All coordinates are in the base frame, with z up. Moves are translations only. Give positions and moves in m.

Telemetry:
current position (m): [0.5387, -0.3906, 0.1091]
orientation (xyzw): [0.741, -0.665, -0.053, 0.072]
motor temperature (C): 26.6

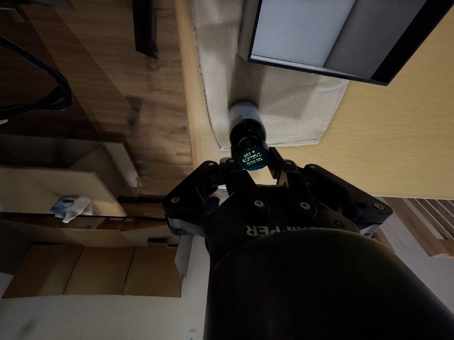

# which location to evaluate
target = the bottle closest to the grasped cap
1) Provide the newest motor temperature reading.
26.6 C
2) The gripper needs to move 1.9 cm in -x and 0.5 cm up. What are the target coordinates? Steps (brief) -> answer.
Now at [0.5387, -0.3906, 0.1091]
Move by [-0.0190, 0.0000, 0.0050]
x: 0.5387 - 0.0190 = 0.5197
y: -0.3906 + 0.0000 = -0.3906
z: 0.1091 + 0.0050 = 0.1141
Final answer: [0.5197, -0.3906, 0.1141]
